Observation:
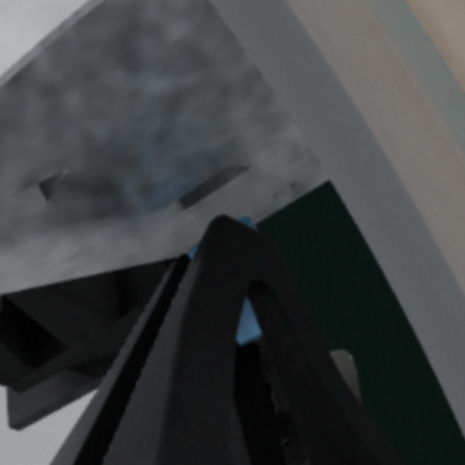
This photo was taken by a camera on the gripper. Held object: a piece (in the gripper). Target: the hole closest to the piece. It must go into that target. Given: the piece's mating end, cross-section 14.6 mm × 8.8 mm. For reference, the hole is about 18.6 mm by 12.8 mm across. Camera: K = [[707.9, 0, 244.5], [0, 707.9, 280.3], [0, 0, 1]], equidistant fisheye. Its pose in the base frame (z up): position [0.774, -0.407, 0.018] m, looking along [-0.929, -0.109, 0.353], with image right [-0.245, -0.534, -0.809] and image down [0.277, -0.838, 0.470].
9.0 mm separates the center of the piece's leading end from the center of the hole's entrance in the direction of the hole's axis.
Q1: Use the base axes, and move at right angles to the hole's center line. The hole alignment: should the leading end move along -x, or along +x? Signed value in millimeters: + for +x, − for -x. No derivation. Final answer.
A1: -0.4
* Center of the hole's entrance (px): [205, 189]

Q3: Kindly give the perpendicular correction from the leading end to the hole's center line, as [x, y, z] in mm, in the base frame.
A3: [-0.4, -0.1, -2.7]

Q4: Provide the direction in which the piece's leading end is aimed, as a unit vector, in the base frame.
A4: [-0.20, 0.98, 0.01]
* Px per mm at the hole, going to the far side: 1.0
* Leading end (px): [215, 232]

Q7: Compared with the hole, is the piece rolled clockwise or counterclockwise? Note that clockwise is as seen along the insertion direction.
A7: Counterclockwise

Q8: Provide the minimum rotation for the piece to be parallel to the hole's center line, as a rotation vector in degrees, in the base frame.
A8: [0, 0, -1]

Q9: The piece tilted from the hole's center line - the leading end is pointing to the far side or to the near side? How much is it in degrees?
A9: 1 degree to the far side
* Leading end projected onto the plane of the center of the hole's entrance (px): [195, 195]
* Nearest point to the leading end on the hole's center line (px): [225, 225]
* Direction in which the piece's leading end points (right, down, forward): [-0.48, -0.87, 0.08]
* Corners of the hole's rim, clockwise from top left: [158, 212], [229, 165], [251, 167], [184, 210]
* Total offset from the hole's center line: 2.7 mm
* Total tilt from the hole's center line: 1 degree
